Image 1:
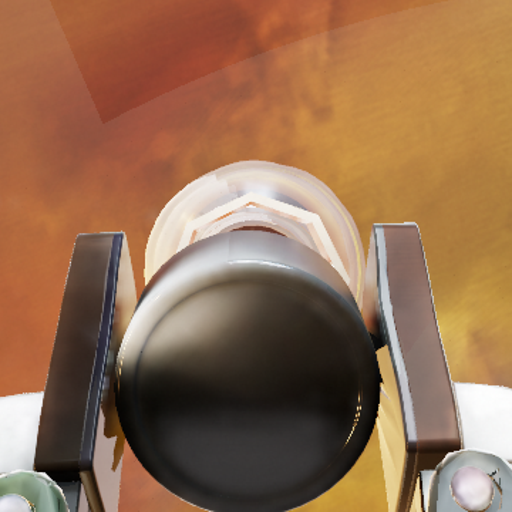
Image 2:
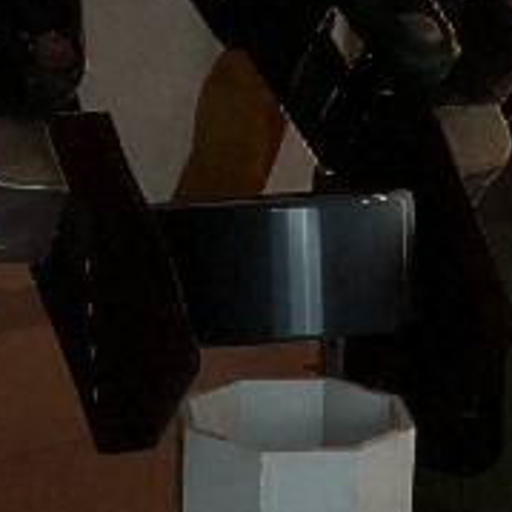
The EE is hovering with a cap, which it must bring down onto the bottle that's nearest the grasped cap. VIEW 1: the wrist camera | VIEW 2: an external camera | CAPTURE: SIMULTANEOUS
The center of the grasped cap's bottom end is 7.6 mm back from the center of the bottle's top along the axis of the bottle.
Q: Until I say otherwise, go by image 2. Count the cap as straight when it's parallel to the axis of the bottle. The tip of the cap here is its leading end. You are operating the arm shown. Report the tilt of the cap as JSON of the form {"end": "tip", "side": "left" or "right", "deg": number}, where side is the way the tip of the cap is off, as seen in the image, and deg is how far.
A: {"end": "tip", "side": "right", "deg": 7}

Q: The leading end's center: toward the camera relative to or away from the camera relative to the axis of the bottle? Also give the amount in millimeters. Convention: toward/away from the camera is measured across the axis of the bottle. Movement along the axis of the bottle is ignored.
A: away, 8 mm

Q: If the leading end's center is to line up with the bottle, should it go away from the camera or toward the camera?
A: toward

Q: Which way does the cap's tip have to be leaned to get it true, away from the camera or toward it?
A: Away

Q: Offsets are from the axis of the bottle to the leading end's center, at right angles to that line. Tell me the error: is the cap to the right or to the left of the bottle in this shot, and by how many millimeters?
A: To the left, 2 millimeters

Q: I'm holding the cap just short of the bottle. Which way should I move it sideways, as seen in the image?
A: Right.
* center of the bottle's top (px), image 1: x=255, y=285
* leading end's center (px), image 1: x=247, y=342
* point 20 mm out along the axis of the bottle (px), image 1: x=257, y=292
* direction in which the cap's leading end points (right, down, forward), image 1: [-0.06, -0.11, 0.99]
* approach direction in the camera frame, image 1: [-0.05, 0.15, 0.99]
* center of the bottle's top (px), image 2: x=297, y=412
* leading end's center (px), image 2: x=280, y=334
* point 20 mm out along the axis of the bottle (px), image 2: x=303, y=257
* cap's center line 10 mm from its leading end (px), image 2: x=273, y=254
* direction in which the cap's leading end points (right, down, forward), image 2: [0.06, 0.99, 0.12]
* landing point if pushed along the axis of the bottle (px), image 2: x=278, y=391
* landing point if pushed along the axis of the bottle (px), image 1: x=247, y=337

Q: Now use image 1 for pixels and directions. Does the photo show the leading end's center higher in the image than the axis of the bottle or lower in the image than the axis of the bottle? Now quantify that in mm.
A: lower, 8 mm

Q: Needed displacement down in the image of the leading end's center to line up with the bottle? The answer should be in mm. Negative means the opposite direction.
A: -8

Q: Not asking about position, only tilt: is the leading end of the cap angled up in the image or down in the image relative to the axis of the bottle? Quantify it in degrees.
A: up, 15°

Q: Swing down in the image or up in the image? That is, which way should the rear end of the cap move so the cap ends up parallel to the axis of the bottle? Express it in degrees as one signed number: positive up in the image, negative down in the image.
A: 15

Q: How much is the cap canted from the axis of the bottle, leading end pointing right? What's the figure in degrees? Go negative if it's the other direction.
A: 0
